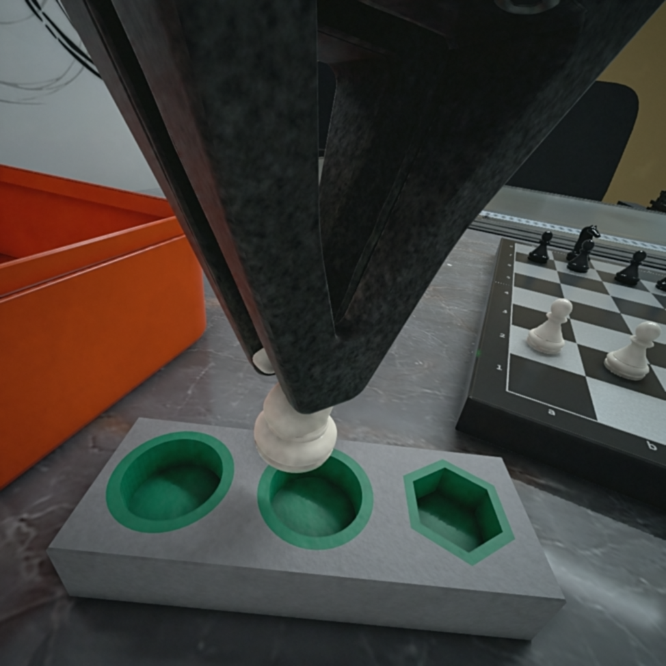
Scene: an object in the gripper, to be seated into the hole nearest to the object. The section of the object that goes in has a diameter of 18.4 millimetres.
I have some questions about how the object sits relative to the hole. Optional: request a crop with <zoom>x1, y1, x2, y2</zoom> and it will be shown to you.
<zoom>150, 340, 380, 570</zoom>
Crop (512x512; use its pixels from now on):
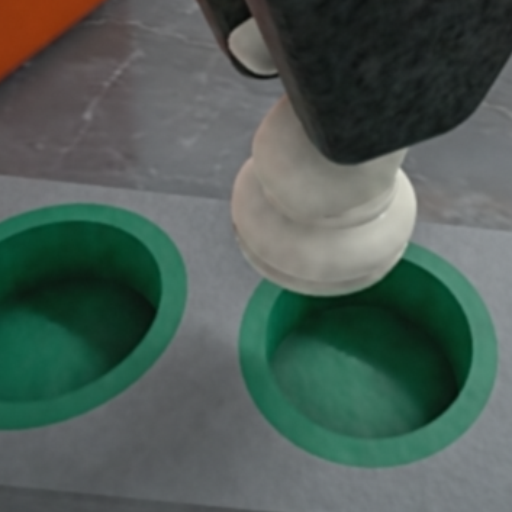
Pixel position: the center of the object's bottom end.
[320, 230]
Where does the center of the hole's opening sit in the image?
[370, 335]
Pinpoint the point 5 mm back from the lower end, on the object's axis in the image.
[326, 193]
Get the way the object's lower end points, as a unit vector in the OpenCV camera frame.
[-0.17, 0.87, 0.47]
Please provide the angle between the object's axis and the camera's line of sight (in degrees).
45°
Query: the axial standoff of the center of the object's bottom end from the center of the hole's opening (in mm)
16.6 mm
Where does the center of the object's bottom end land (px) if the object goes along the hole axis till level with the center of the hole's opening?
[311, 332]
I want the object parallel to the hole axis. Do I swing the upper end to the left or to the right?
left
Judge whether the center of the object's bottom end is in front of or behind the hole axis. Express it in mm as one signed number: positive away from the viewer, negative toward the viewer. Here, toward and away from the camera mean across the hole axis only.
-0.4
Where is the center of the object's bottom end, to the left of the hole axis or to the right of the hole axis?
left
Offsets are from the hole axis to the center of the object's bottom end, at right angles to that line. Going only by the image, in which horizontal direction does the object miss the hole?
Leftward
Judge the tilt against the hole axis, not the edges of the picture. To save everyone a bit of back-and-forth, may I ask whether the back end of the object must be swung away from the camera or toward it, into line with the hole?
Toward
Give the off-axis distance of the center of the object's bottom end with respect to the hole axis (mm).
6.7 mm
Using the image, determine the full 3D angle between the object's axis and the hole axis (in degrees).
4°
